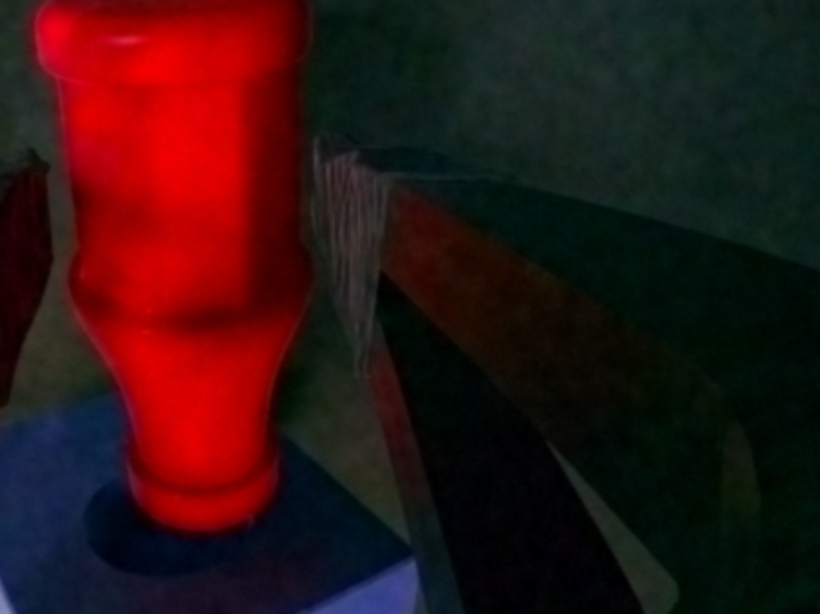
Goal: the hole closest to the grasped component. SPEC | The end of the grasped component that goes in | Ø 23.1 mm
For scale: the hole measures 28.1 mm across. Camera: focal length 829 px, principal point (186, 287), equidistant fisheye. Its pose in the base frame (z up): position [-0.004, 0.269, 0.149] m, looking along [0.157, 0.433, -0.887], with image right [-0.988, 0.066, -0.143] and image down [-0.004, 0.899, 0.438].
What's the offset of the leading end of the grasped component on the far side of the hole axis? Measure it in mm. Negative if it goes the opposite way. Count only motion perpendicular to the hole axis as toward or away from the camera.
-0.4

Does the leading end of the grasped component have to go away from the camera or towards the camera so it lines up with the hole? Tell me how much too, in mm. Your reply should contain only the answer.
Away, 0.4 mm

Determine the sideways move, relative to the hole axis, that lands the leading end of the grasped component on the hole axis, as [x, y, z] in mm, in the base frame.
[6.4, 0.0, 0.9]

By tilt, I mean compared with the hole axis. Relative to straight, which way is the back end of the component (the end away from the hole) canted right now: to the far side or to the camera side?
Camera side

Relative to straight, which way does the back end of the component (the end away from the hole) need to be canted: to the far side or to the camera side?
Far side

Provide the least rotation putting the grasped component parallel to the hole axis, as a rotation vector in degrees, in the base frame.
[5, 0, 1]

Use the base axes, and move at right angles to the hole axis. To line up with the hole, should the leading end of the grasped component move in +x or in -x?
+x

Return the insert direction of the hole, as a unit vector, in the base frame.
[0.00, 1.00, 0.00]

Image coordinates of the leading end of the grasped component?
(204, 481)

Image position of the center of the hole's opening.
(167, 515)

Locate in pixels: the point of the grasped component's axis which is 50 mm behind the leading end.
(185, 189)

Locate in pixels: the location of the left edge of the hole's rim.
(81, 521)

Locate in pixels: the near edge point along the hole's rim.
(170, 576)

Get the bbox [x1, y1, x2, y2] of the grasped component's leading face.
[132, 433, 277, 535]

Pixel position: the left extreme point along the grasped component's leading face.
(131, 487)

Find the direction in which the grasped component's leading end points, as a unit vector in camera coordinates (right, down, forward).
[0.06, 0.86, 0.51]

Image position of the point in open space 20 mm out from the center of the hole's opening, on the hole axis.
(156, 415)

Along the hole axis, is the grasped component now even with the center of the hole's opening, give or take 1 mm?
No

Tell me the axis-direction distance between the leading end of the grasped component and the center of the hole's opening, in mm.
6.9 mm

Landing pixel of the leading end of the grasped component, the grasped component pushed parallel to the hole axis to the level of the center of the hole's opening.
(206, 513)
